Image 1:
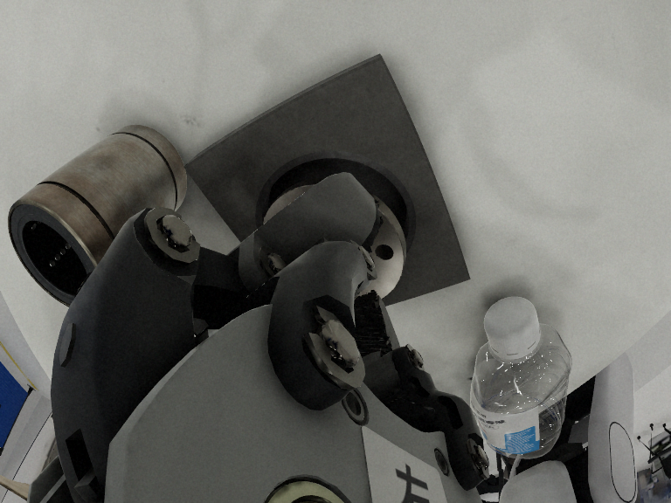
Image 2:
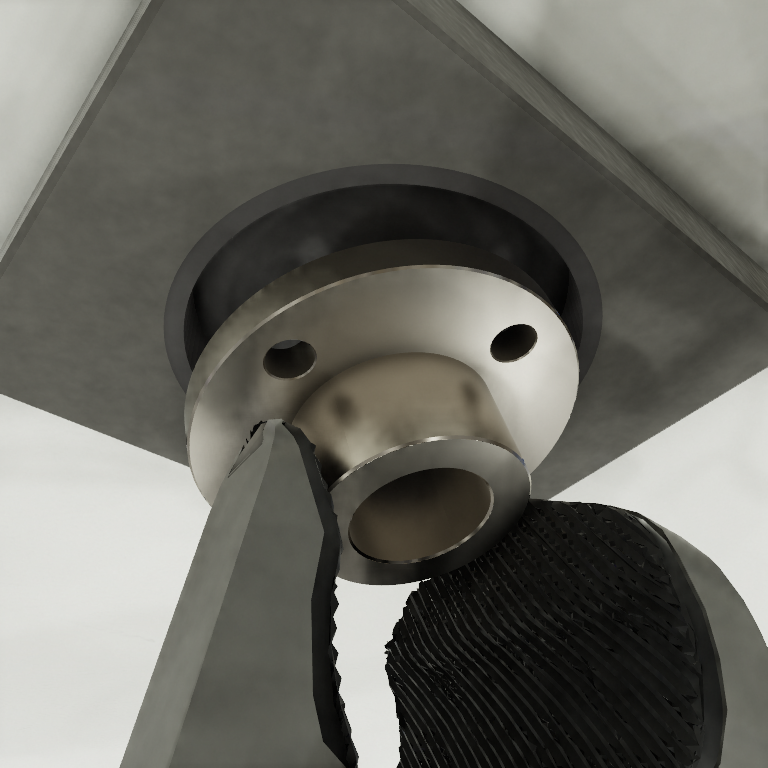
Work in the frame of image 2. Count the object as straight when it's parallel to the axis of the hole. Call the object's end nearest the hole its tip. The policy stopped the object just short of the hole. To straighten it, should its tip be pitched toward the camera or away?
Its tip should be pitched toward the camera.
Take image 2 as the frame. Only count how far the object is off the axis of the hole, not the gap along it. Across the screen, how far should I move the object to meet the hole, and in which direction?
1 mm to the right
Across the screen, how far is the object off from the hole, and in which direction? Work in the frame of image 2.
1 mm to the left
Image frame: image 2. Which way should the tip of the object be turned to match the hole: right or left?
Right
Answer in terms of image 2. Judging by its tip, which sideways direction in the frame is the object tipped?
Left
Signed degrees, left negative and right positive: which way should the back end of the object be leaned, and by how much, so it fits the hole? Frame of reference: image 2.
-12°
